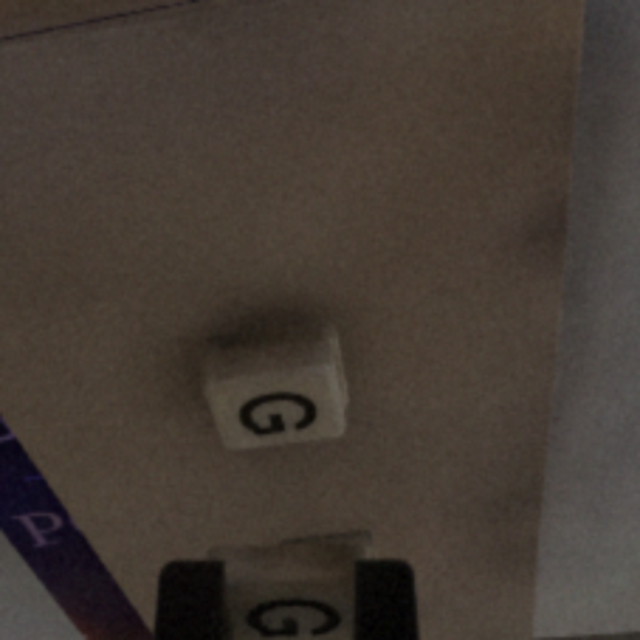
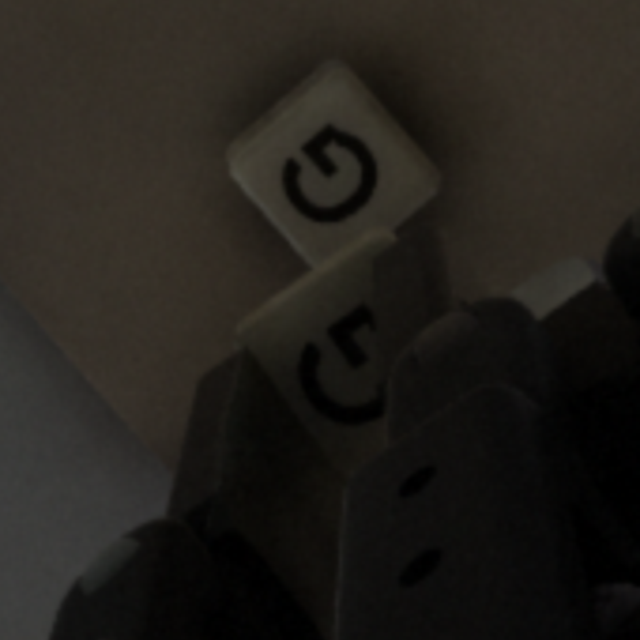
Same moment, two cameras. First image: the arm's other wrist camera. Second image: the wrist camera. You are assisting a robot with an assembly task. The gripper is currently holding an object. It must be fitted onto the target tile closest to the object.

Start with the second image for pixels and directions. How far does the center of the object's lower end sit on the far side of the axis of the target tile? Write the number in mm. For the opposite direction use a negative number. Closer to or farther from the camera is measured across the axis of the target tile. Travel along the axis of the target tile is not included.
7.3
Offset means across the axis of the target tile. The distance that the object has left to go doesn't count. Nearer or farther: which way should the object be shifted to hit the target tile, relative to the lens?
Nearer
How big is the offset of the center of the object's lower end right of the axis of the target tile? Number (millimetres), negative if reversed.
6.7
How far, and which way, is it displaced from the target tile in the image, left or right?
6.7 mm right
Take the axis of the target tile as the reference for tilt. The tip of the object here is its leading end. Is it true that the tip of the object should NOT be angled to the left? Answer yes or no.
yes
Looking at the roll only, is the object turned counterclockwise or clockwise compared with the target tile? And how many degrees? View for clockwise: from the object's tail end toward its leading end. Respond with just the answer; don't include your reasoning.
clockwise, 6°
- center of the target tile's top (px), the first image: x=276, y=412
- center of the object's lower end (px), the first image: x=290, y=581
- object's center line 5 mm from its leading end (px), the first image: x=289, y=617
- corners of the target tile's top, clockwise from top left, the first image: x=198, y=383, x=332, y=365, x=347, y=438, x=225, y=454
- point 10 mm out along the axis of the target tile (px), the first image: x=279, y=468
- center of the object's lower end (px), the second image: x=361, y=348
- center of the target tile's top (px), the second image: x=333, y=179
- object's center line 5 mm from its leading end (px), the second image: x=362, y=366
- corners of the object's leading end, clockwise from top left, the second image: x=229, y=327, x=383, y=217, x=493, y=369, x=340, y=478
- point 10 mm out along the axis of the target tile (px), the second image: x=327, y=202
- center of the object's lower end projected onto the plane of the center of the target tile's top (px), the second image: x=375, y=248
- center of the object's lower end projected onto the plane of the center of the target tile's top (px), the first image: x=277, y=372
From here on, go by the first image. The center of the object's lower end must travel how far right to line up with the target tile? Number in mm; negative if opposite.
-0.5
